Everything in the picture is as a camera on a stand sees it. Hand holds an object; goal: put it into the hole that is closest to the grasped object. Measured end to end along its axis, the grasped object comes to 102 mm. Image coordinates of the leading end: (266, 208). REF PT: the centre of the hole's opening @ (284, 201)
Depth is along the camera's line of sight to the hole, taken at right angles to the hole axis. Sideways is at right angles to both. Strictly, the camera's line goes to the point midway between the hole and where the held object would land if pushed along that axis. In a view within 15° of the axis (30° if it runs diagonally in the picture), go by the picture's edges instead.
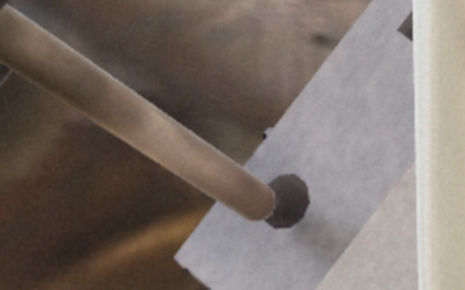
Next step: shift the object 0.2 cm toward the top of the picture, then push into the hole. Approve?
Yes. It's already straight, so go ahead.
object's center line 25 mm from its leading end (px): (154, 135)
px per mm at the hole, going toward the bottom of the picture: 8.4
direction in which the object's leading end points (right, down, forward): [0.52, 0.37, 0.77]
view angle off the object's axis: 38°
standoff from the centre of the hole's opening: 0.2 cm
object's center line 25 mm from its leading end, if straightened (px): (158, 132)
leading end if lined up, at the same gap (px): (274, 194)
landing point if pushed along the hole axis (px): (276, 215)
